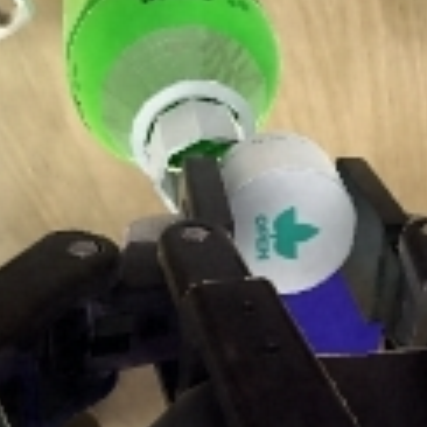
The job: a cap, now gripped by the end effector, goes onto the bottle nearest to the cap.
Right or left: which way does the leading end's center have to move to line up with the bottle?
left

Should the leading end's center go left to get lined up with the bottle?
yes

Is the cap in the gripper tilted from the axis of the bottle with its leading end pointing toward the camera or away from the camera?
away

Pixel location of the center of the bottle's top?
[205, 178]

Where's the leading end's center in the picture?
[272, 191]

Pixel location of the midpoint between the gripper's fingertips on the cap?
[271, 196]

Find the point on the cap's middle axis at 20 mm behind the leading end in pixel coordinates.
[286, 233]

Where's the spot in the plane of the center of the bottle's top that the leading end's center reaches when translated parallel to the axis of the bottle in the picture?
[263, 169]

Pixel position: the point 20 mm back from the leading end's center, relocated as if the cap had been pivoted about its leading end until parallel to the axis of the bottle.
[294, 246]

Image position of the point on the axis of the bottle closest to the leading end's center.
[211, 200]
